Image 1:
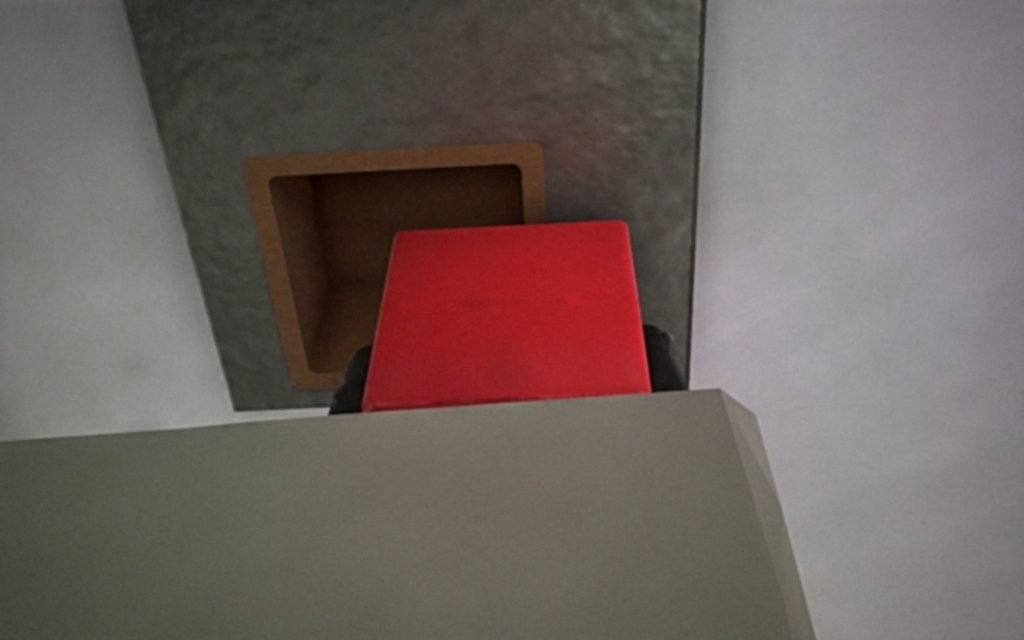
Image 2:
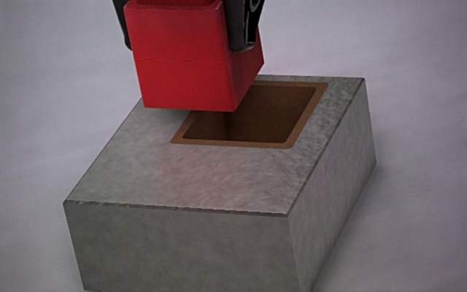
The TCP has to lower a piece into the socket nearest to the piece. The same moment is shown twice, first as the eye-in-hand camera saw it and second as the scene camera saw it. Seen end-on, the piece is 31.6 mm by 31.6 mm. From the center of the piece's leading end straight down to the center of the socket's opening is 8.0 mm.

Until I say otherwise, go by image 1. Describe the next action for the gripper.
Move the piece 16.1 mm to the left. Then push it straight in.
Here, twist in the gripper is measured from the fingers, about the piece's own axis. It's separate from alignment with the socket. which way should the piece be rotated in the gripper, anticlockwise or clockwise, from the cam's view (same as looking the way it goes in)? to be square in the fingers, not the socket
anticlockwise
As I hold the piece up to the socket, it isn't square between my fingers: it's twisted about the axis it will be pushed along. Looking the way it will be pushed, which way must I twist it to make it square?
Counterclockwise
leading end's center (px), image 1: [517, 321]
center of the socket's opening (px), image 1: [408, 275]
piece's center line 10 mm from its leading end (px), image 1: [516, 364]
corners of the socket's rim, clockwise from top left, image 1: [266, 176], [520, 162], [533, 363], [309, 373]
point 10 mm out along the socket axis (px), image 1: [402, 315]
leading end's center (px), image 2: [204, 84]
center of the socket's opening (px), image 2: [250, 112]
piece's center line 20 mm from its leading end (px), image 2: [194, 30]
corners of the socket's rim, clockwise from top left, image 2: [218, 83], [318, 87], [284, 143], [181, 138]
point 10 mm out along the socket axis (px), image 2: [245, 85]
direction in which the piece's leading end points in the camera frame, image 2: [0.15, 0.84, 0.52]
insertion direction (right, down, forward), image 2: [0.16, 0.85, 0.50]
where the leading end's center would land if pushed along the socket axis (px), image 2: [208, 105]
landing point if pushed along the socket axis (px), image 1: [517, 289]
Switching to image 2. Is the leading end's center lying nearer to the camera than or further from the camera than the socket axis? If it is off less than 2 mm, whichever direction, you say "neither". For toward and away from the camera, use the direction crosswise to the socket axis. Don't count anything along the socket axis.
further
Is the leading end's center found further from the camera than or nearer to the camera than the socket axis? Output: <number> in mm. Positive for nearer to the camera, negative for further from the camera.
-9.8
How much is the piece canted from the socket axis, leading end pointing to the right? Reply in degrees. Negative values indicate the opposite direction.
-0.2
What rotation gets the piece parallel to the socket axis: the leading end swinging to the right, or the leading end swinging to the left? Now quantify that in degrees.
0.2° right
